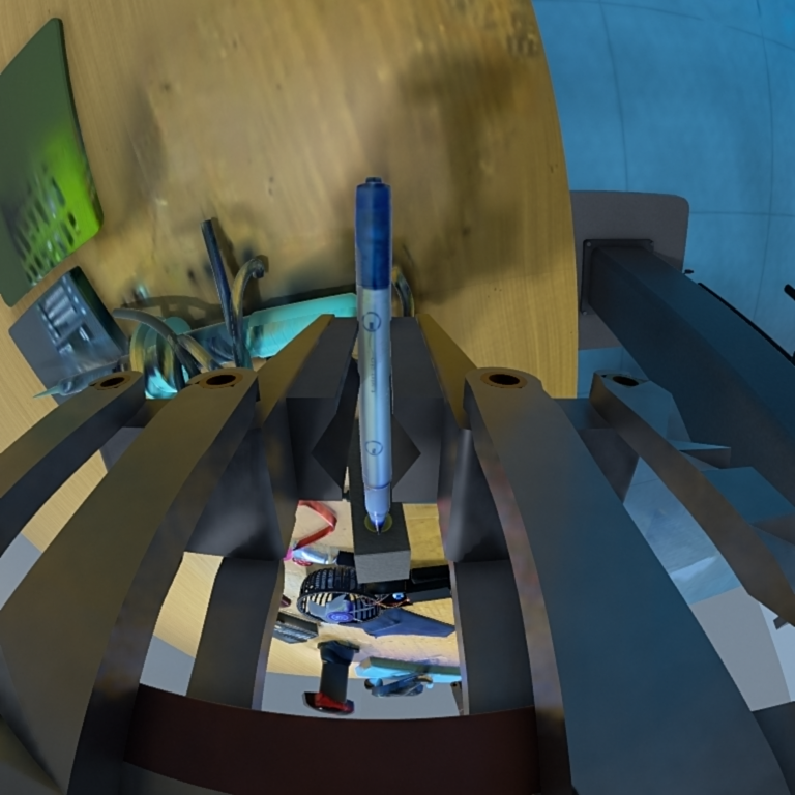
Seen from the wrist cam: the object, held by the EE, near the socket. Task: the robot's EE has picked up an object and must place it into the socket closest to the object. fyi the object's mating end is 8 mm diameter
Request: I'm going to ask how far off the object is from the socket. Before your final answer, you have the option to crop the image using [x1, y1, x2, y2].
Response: [310, 480, 430, 600]
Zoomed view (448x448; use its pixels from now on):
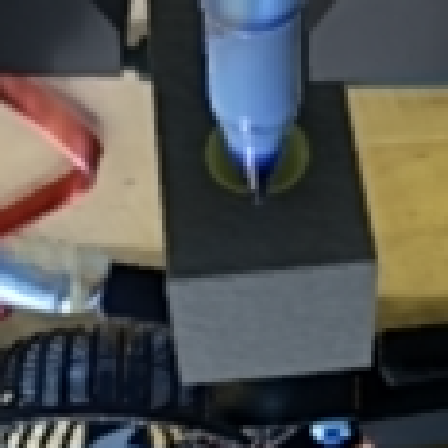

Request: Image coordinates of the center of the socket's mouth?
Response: (257,152)

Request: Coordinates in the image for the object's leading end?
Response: (259,202)

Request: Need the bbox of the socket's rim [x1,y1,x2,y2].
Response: [210, 115, 304, 191]

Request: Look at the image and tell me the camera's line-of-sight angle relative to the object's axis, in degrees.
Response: 43°

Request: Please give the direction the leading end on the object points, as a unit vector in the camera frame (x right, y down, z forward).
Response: [-0.01, 0.89, 0.46]

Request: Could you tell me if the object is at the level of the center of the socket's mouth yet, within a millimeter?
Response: yes

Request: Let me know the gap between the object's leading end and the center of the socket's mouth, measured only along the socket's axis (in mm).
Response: 0.1 mm

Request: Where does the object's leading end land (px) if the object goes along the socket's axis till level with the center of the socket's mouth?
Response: (259,202)

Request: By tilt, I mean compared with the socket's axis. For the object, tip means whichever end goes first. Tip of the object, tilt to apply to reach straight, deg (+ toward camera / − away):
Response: -10°

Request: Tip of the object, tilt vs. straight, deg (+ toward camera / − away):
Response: 10°

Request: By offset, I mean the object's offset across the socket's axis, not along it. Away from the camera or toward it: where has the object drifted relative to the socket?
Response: Toward it

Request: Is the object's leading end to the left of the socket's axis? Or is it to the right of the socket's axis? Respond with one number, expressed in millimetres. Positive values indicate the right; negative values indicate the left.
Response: 0.0
